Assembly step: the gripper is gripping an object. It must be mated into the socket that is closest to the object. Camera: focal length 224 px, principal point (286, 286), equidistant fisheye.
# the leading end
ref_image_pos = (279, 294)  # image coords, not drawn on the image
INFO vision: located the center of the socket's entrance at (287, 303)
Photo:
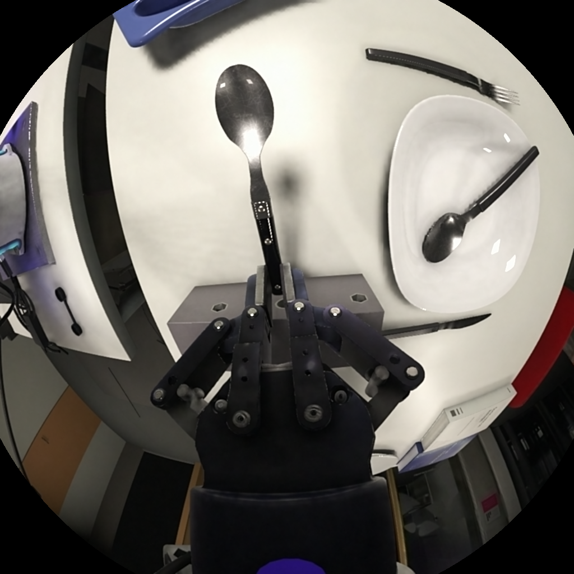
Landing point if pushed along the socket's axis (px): (281, 306)
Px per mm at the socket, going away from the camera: 0.7
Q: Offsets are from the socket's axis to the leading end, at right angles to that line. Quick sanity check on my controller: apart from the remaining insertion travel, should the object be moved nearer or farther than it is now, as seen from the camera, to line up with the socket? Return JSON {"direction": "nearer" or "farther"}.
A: {"direction": "farther"}
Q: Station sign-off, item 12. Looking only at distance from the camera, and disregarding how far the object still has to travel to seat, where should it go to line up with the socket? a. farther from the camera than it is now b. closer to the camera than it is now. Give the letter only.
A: a
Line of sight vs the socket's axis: 58.2°
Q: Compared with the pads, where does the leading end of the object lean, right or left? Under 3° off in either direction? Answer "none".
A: none
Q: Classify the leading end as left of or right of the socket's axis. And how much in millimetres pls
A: Left, 5.1 mm
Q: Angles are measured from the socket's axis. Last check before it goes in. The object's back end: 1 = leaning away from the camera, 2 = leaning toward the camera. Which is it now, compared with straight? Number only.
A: 2
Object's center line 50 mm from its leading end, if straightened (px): (271, 230)
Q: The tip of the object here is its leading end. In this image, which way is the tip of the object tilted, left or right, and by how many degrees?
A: Right, 2.5 degrees
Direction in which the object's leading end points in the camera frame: [0.11, 0.68, 0.72]
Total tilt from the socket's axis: 18.8°
